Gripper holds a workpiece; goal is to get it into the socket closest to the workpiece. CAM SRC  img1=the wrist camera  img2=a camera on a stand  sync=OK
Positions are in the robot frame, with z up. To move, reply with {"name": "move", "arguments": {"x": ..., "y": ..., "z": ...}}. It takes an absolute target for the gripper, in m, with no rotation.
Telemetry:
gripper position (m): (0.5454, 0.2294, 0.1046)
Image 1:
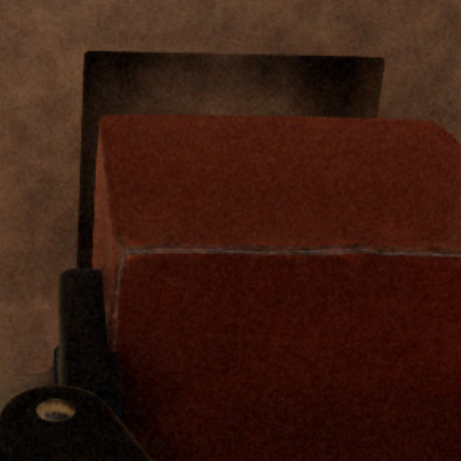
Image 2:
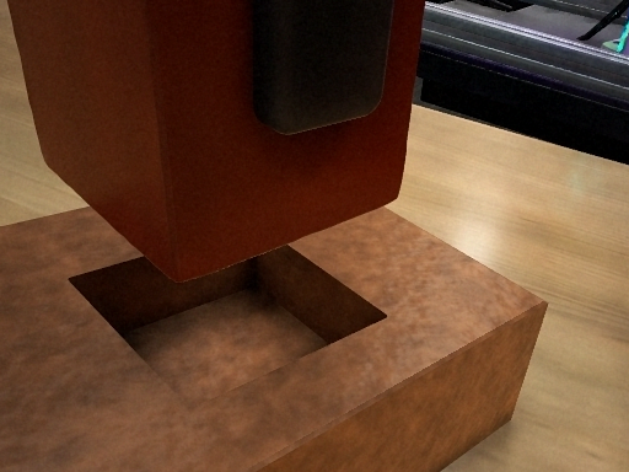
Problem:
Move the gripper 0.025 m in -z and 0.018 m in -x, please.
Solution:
{"name": "move", "arguments": {"x": 0.5274, "y": 0.2294, "z": 0.0796}}
